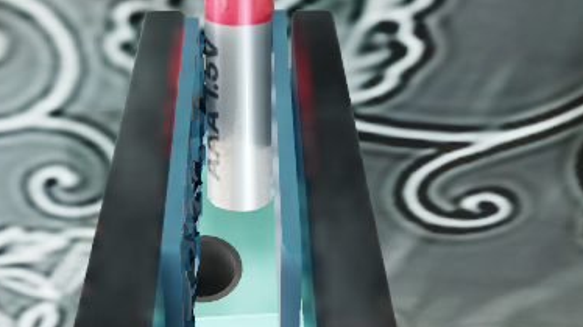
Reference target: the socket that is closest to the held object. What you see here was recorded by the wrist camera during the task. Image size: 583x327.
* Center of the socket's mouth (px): (202, 268)
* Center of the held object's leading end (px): (240, 199)
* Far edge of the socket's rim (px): (202, 240)
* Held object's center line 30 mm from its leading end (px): (239, 17)
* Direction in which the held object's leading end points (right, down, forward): [0.02, 0.94, 0.34]
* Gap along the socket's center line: 20.1 mm
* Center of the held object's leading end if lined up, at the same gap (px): (198, 196)
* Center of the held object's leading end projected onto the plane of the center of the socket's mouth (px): (241, 270)

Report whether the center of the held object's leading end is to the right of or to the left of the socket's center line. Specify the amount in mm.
Right, 6.6 mm

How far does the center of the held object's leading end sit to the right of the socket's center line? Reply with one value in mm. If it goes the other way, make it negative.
6.6

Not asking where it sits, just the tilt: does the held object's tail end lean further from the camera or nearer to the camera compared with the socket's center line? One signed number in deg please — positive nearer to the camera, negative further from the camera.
-25

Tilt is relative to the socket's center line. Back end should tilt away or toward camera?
toward

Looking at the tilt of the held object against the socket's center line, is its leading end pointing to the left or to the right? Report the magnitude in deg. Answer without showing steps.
Left, 1 deg

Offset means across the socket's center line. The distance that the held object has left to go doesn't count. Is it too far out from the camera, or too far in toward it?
Too far in toward the camera, 0.8 mm.
